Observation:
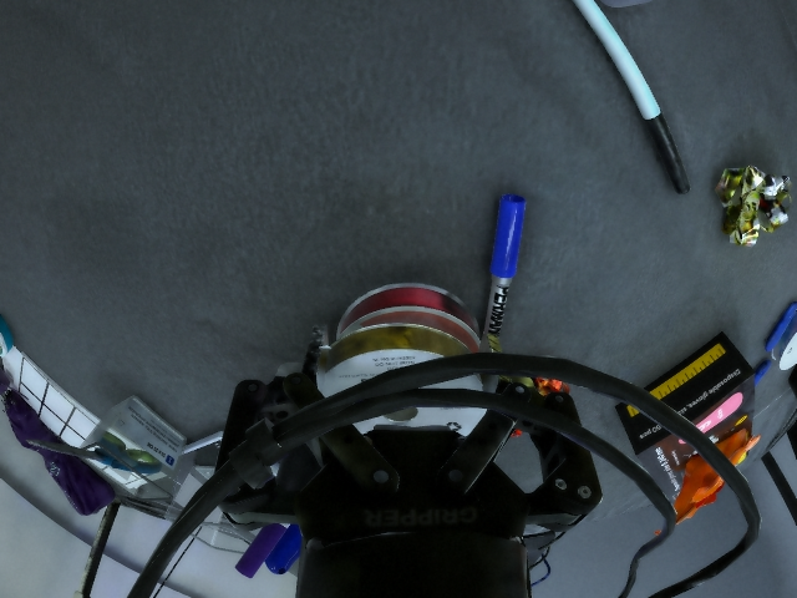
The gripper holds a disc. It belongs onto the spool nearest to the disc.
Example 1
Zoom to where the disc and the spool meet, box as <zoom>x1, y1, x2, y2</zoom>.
<zoom>240, 180, 580, 520</zoom>
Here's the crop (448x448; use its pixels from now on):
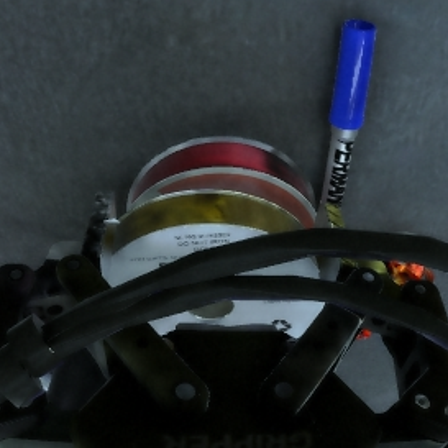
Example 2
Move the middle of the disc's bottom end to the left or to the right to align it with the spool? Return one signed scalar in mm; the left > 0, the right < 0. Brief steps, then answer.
Leading end at (208,270), spool at (220,252)
Gap along the axis ≈ 13.2 mm
Pushed straight on, it lands at (209,250)
Its miss has a component of 11.5 px to the left
Scale that way ≈ 2.09 px/mm
Offset = 11.5 / 2.09 = 5.5 mm
So: -5.5
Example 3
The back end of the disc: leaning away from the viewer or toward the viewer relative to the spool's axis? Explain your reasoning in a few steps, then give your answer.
Leading end at (208,270)
20 mm back along its center line: (208,305)
If it were straight, that would be at (207,304)
The difference has a component of 1.0 px away from the viewer
At about 1.41 px/mm, that's 1.0 / 1.41 = 0.7 mm
Its back end leans asin(0.7 / 20) = 2° that way, so its leading end points toward the viewer
So: Away
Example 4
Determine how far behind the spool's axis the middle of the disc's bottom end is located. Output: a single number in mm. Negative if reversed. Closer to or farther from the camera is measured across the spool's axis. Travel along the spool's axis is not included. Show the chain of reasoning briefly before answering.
Leading end at (208,270), spool at (220,252)
Gap along the axis ≈ 13.2 mm
Pushed straight on, it lands at (209,250)
Its miss has a component of 1.9 px toward the viewer
Scale that way ≈ 1.45 px/mm
Offset = 1.9 / 1.45 = 1.3 mm
So: -1.3
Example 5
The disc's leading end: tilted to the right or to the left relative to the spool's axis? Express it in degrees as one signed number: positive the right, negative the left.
-1
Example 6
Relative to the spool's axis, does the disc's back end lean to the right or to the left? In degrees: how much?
1 degree right
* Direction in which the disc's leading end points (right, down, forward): [0.01, -0.59, 0.80]
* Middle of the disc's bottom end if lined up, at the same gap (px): (220,272)
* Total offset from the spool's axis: 5.7 mm
